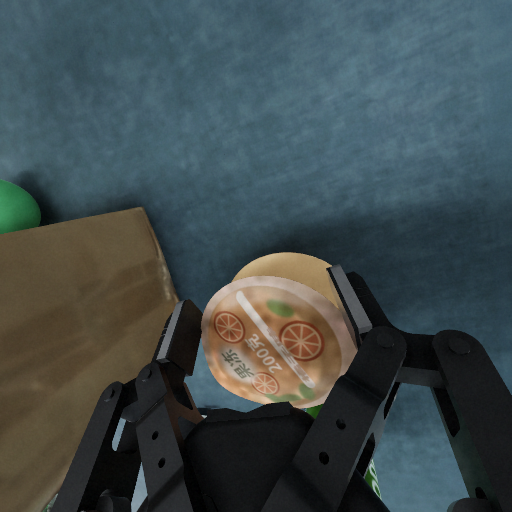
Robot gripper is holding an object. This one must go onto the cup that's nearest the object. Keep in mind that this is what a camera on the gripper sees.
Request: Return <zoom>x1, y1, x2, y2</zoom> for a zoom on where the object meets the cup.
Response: <zoom>150, 190, 410, 450</zoom>
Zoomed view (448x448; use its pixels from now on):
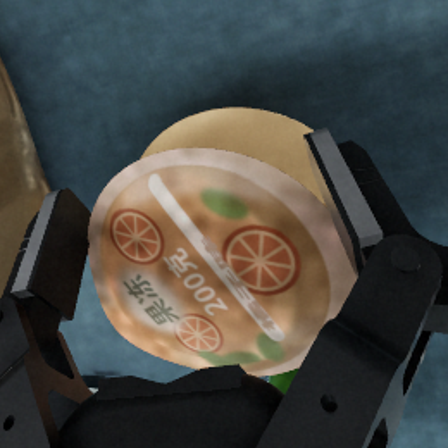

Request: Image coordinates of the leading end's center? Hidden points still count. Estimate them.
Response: [204, 276]

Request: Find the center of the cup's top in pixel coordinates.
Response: [235, 224]

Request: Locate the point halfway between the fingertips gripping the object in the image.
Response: [186, 165]

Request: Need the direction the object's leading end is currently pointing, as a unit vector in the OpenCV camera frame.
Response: [0.27, -0.31, 0.91]

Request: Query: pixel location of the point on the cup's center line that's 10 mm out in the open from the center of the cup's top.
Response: [232, 240]

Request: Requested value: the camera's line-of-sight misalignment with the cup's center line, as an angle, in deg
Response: 35

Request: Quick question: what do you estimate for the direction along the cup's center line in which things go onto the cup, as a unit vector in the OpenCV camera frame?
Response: [0.24, -0.32, 0.92]

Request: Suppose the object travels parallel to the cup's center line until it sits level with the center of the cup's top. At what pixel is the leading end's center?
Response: [216, 232]

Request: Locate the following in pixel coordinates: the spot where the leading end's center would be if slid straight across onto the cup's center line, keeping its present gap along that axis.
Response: [226, 268]

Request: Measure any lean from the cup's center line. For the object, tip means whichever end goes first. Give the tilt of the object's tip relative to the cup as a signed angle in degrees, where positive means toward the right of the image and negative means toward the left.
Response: +2°

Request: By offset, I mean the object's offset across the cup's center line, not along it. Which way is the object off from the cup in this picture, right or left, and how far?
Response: Left, 7 mm

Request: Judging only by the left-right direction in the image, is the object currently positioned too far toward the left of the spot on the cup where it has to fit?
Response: Yes

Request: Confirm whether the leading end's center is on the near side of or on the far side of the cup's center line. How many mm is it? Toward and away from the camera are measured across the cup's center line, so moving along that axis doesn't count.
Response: 6 mm to the far side

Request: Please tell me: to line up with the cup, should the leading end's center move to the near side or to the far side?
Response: Near side
